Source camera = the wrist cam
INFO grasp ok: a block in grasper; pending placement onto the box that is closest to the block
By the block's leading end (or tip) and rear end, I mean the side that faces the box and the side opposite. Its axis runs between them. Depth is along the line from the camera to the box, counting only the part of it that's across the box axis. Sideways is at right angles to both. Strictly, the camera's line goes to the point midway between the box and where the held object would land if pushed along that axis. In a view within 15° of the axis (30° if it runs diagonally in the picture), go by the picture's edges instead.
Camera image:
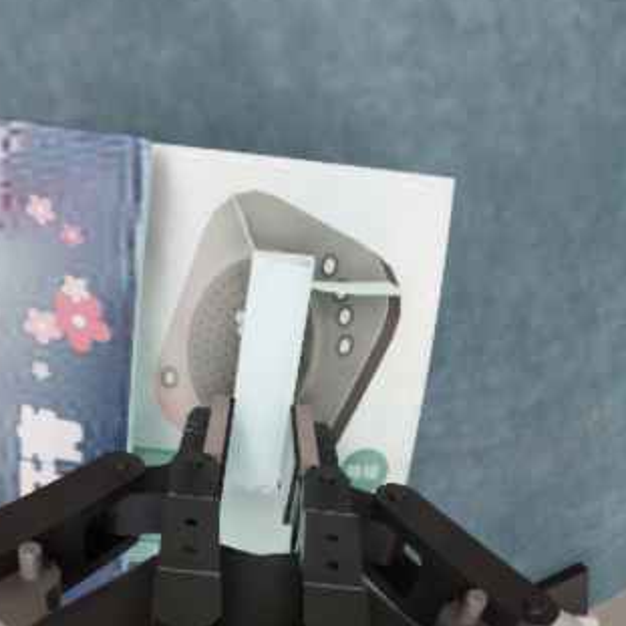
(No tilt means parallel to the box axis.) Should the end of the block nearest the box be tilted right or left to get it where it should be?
left
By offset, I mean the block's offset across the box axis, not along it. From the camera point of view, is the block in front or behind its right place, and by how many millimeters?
In front, 13.3 mm
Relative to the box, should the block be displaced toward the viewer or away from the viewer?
Away from the viewer
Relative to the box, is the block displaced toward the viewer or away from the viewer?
Toward the viewer
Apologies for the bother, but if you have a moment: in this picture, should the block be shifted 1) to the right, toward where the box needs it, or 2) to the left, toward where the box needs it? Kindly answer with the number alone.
1
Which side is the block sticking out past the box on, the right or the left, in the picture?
left
